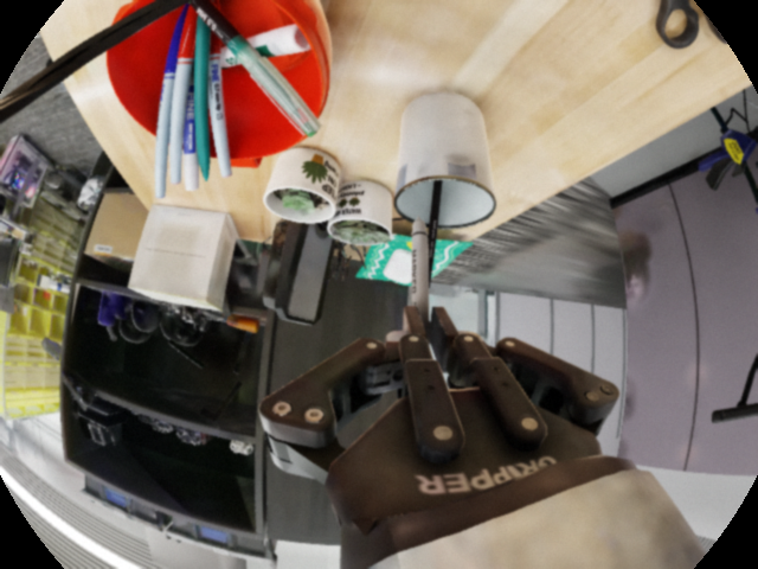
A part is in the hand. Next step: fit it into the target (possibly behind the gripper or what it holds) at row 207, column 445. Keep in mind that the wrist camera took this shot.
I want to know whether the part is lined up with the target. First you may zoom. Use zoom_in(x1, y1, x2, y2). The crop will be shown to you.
zoom_in(290, 60, 560, 330)
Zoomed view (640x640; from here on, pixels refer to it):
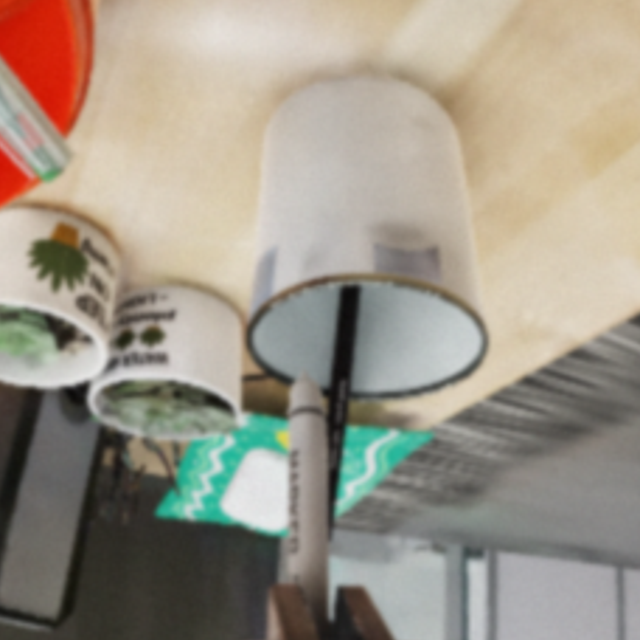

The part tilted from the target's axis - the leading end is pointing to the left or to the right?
Left

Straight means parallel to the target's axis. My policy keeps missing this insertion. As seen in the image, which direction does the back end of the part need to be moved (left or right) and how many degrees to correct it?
Left, 4 degrees

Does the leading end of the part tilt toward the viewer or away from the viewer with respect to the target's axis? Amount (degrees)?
Away, 9°

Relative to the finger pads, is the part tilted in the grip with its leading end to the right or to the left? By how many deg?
Right, 1°

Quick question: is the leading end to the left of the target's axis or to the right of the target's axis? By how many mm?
Left, 18.8 mm

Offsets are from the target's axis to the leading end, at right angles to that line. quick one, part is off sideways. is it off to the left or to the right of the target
to the left

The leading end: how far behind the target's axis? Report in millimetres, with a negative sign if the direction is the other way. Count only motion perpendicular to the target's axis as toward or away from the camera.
-4.0

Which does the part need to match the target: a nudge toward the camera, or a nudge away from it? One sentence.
It needs a nudge away from the camera.
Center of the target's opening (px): (367, 350)
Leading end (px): (304, 369)
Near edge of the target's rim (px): (373, 283)
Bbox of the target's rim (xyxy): [253, 284, 481, 400]
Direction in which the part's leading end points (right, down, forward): [0.03, -0.92, 0.39]
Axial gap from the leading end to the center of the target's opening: 9.2 mm
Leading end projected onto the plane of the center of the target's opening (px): (305, 342)
